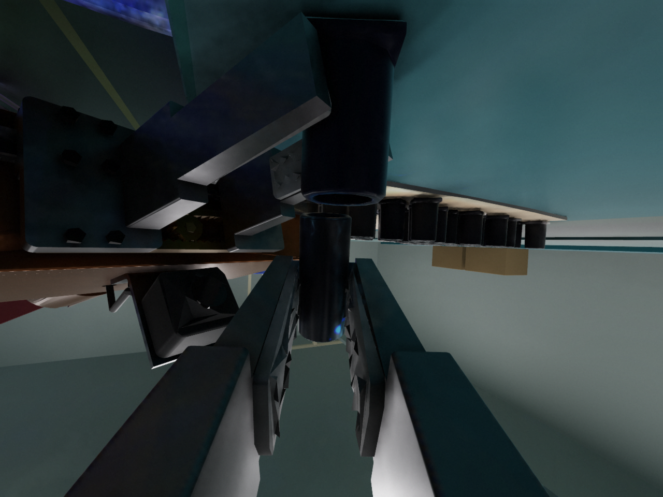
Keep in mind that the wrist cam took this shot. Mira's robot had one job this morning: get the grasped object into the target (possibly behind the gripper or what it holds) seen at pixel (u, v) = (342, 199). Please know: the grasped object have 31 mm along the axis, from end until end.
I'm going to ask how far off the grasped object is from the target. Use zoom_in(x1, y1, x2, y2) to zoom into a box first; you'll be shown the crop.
zoom_in(220, 120, 470, 370)
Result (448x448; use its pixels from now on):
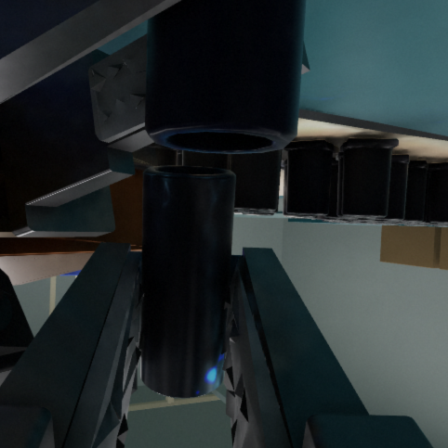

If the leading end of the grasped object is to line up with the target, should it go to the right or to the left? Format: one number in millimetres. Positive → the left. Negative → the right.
-3.7

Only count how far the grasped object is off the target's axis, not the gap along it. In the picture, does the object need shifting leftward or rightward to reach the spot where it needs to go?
It needs shifting rightward.

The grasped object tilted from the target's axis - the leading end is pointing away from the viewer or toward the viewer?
Toward

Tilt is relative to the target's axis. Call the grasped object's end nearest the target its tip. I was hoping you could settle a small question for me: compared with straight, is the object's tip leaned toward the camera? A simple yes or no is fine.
Yes

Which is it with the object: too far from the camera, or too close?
Too far from the camera, 3.0 mm.
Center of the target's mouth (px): [219, 142]
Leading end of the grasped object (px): [189, 169]
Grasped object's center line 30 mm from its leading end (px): [182, 369]
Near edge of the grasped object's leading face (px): [188, 175]
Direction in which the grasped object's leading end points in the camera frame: [0.04, -0.97, -0.23]
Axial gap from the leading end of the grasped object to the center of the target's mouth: 3.3 mm
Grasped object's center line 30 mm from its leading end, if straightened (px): [180, 390]
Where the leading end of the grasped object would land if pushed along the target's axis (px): [191, 145]
